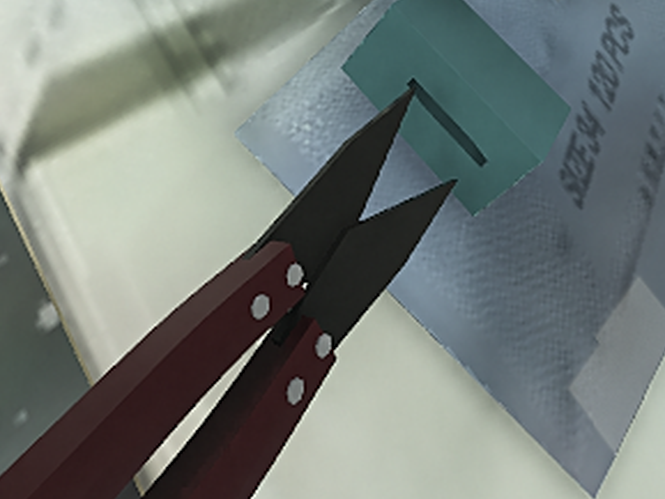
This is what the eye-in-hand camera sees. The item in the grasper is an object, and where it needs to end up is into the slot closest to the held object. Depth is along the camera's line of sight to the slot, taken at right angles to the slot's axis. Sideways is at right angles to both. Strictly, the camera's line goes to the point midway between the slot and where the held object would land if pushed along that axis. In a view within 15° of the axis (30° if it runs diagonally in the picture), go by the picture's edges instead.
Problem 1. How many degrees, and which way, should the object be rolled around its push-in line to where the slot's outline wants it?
27° counterclockwise.
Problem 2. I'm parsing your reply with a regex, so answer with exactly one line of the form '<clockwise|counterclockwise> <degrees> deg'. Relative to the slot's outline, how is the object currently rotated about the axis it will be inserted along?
clockwise 27 deg
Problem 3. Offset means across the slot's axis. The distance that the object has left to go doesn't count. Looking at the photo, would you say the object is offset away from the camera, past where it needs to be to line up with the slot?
No
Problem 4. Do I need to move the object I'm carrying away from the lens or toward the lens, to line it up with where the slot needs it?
I need to move it away from the lens.
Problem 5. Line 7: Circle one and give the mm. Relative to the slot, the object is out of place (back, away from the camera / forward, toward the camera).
Forward, toward the camera, 6.9 mm
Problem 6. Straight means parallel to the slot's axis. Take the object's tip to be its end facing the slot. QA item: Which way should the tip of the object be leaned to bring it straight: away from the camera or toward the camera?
The tip should be leaned 5° away from the camera.
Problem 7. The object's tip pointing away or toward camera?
toward
